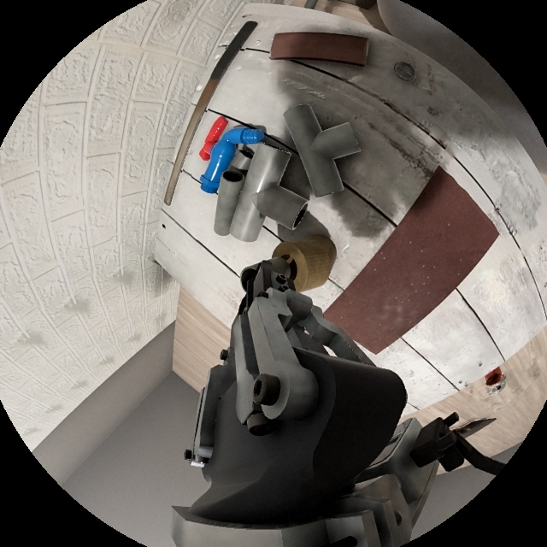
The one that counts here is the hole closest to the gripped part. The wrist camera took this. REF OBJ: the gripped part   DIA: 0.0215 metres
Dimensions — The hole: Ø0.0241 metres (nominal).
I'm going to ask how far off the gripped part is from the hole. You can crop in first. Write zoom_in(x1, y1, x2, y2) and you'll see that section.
zoom_in(230, 240, 330, 340)
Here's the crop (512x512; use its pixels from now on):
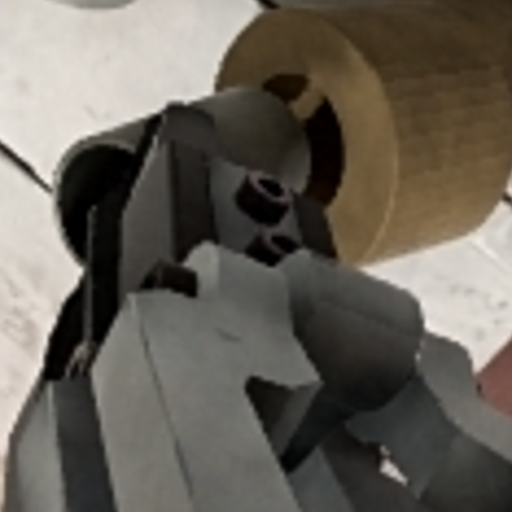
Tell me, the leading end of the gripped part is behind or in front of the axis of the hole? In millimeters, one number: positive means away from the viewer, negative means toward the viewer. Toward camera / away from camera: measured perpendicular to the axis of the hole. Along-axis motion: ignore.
2.7
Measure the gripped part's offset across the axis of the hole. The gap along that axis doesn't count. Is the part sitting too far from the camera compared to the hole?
Yes
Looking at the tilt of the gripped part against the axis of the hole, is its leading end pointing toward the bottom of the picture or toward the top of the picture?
up
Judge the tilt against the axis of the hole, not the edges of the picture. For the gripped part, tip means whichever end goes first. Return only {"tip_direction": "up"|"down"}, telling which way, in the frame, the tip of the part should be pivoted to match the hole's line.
{"tip_direction": "down"}
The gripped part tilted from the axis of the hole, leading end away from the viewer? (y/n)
yes
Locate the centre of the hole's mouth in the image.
[293, 145]
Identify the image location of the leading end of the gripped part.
[250, 152]
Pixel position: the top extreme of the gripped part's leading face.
[234, 87]
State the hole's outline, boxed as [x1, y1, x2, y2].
[246, 72, 344, 218]
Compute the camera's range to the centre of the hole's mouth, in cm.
17.4 cm
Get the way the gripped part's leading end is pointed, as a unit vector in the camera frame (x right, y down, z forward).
[0.50, -0.23, 0.84]
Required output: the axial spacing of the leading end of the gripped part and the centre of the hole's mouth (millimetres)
6.8 mm
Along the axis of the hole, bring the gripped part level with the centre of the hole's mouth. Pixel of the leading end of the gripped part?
[282, 146]
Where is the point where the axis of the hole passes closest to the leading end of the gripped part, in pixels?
[261, 151]
